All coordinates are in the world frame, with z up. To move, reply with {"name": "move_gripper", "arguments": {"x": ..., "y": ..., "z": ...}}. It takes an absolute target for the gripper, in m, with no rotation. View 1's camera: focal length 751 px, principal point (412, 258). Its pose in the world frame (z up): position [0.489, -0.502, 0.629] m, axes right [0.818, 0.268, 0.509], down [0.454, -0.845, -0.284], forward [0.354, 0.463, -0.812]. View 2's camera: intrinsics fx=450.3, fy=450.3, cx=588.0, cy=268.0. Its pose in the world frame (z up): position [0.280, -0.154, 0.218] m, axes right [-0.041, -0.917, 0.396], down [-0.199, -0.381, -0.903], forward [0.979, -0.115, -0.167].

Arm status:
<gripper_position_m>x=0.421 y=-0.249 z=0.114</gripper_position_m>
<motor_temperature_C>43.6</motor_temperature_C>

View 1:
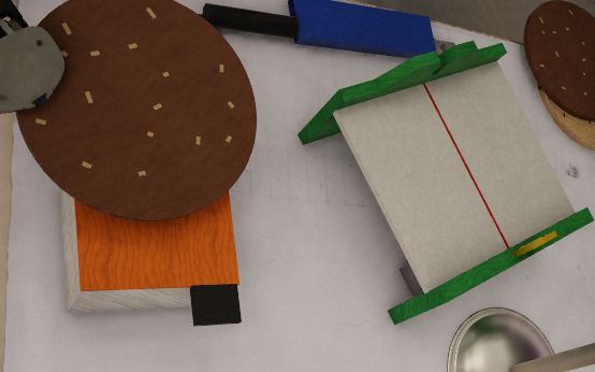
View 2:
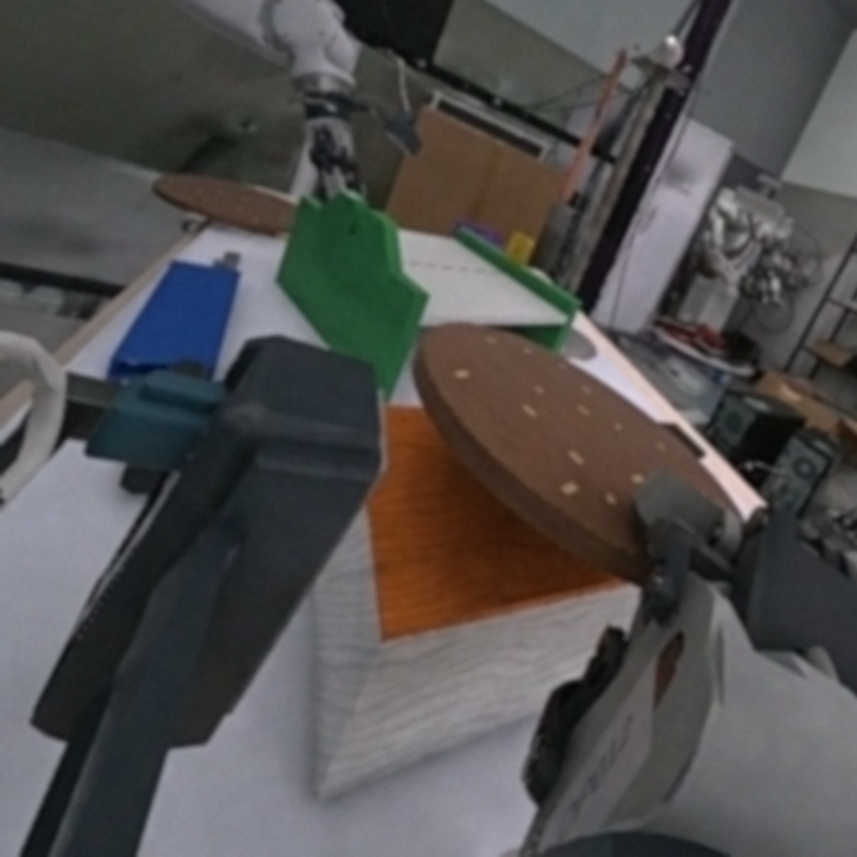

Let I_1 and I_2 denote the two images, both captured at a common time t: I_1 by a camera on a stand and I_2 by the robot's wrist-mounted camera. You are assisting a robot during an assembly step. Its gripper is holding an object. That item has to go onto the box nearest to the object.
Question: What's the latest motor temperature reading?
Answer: 43.6 C
